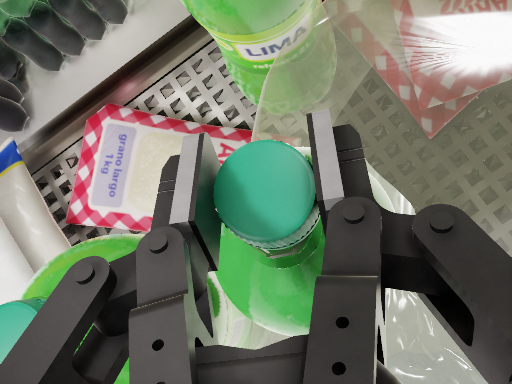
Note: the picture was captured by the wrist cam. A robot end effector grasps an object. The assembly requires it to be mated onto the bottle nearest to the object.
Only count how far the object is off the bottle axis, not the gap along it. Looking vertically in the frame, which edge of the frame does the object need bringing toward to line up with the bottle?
The bottom edge
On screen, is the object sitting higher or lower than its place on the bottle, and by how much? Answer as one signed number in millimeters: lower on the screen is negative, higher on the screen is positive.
+3.5 mm
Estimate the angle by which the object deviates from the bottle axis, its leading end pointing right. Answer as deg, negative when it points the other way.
0
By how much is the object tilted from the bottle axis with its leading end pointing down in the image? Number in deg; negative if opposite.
2
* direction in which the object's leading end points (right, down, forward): [0.20, 0.20, 0.96]
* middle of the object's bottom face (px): (273, 199)
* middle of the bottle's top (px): (273, 222)
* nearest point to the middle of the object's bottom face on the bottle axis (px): (256, 211)
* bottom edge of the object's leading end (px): (273, 250)
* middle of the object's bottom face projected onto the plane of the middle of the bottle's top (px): (288, 212)
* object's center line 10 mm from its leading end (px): (267, 193)
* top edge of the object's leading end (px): (273, 151)
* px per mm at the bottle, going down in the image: 2.7
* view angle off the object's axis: 15°
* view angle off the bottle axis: 12°
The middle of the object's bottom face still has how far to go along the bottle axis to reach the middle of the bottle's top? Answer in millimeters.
Can't tell exactly when looking along the axis: probably 20 to 41 mm. A look from the side would help.
